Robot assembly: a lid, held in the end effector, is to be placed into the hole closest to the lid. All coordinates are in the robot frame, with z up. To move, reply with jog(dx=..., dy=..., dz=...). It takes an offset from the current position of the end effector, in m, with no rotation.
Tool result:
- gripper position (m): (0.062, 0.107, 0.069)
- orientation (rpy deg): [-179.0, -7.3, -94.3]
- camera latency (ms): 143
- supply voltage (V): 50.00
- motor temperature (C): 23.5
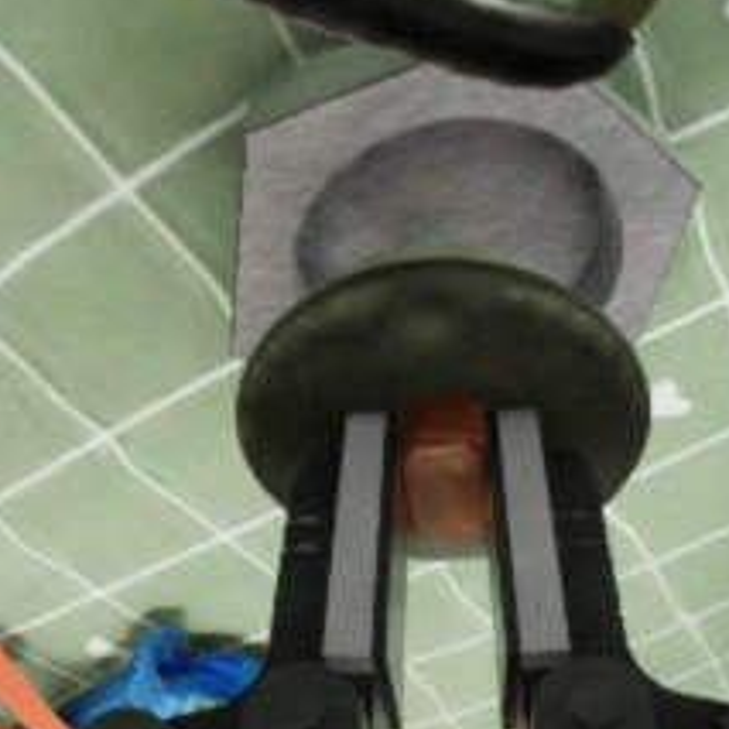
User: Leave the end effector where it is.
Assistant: jog(dx=0.000, dy=0.000, dz=0.000)
